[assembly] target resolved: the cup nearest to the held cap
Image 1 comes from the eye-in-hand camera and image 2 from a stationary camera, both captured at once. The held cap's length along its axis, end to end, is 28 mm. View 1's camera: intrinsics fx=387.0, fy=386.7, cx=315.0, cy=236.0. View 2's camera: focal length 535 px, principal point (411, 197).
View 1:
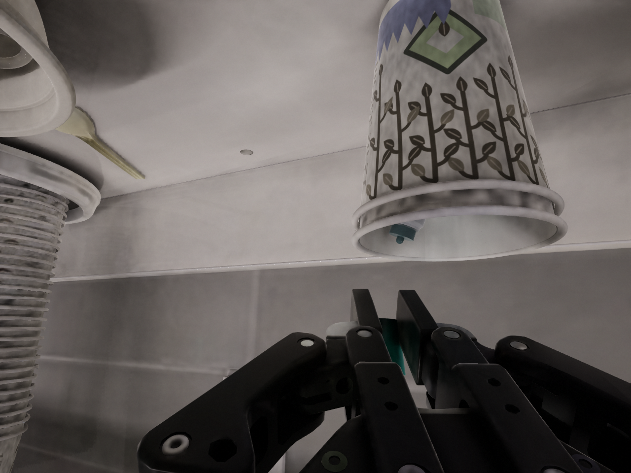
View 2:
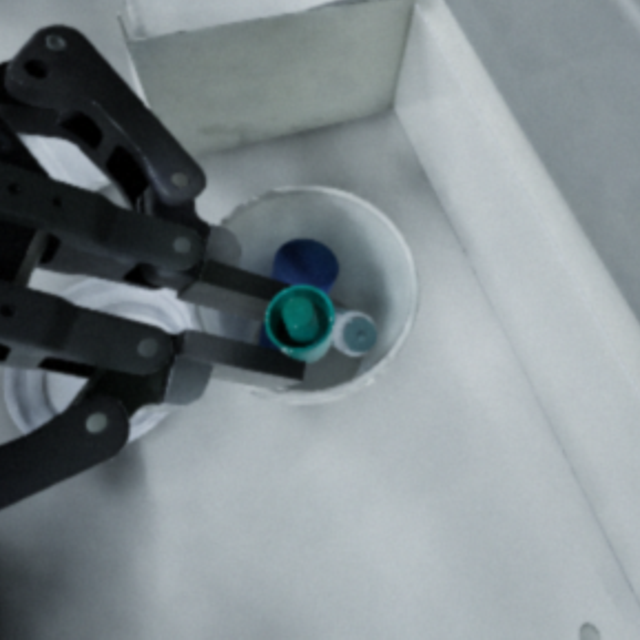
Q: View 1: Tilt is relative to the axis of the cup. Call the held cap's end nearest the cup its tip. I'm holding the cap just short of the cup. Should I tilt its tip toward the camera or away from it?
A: Toward the camera.
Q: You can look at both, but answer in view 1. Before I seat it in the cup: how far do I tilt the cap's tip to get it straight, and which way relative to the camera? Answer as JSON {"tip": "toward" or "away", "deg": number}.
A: {"tip": "toward", "deg": 4.5}
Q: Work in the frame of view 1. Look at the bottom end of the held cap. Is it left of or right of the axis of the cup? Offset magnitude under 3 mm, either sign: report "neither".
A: left
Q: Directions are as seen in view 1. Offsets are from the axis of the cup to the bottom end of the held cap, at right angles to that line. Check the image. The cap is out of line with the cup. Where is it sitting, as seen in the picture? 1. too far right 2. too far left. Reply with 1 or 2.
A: 2
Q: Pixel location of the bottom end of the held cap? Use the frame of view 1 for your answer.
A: (381, 320)
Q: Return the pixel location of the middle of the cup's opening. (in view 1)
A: (450, 243)
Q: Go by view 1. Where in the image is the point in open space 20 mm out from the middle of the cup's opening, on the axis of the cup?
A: (453, 287)
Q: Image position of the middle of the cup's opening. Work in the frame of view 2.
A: (308, 281)
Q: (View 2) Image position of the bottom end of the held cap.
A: (307, 338)
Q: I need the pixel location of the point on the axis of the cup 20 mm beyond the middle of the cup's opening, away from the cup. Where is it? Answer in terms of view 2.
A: (308, 262)
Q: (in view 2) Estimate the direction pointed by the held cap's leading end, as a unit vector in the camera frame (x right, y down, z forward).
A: [-0.08, 0.49, 0.87]
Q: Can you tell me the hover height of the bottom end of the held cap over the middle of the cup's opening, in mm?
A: 35.1 mm
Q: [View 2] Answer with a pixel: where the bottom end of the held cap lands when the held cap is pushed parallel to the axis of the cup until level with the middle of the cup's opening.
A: (308, 362)
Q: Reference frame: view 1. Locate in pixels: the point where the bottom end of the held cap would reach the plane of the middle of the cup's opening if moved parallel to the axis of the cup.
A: (380, 243)
